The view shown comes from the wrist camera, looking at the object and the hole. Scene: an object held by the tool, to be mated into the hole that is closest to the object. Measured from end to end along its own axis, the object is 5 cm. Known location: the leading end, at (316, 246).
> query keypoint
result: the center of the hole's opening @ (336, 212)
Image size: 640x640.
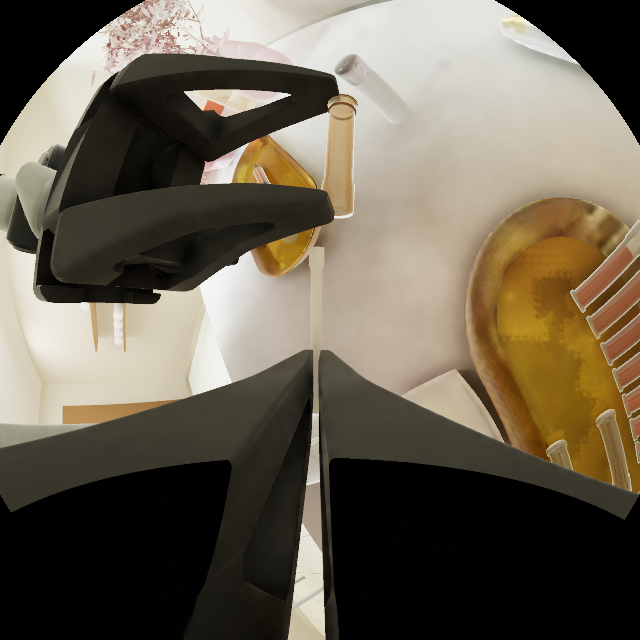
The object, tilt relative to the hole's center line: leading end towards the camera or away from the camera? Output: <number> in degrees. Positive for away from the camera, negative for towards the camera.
-10
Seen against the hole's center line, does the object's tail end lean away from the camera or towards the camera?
Away
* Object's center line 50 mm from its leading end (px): (315, 410)
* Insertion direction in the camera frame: [0.03, -1.00, -0.08]
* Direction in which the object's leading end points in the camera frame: [0.01, -0.97, -0.25]
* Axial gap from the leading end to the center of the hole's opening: 9.9 mm
